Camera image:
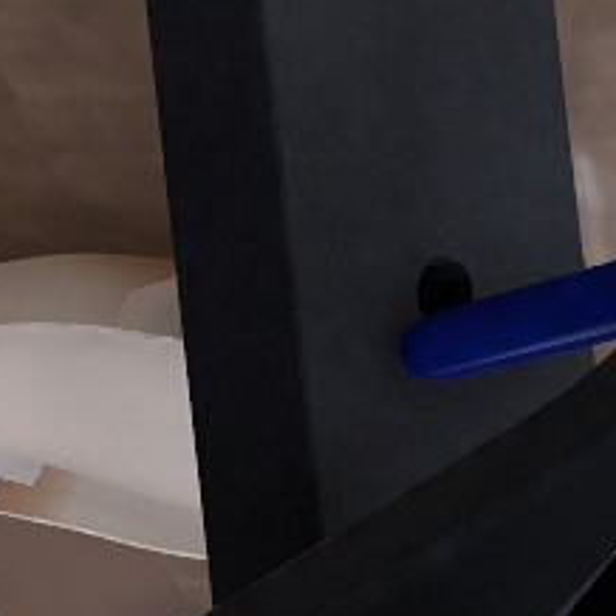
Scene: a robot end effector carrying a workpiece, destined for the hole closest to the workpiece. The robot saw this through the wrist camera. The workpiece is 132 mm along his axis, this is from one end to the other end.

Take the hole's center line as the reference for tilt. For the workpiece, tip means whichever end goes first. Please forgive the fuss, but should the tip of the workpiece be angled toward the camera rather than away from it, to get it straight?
No

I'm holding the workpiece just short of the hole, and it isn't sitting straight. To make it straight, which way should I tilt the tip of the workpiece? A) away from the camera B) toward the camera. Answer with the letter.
A

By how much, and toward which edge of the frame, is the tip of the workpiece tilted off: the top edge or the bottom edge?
12.3° toward the bottom edge

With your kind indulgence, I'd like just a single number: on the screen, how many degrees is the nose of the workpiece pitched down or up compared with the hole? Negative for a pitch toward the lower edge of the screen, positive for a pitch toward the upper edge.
-12.3°

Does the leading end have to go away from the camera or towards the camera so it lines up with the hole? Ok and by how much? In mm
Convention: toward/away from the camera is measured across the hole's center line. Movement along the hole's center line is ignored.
Away, 7 mm

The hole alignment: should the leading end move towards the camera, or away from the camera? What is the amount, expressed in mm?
Away, 7 mm
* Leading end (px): (417, 352)
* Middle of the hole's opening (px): (445, 292)
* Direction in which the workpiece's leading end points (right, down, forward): [-0.79, 0.28, 0.55]
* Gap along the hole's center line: 3 mm
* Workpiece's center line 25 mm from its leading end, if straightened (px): (573, 358)
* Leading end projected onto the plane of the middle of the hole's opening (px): (400, 351)
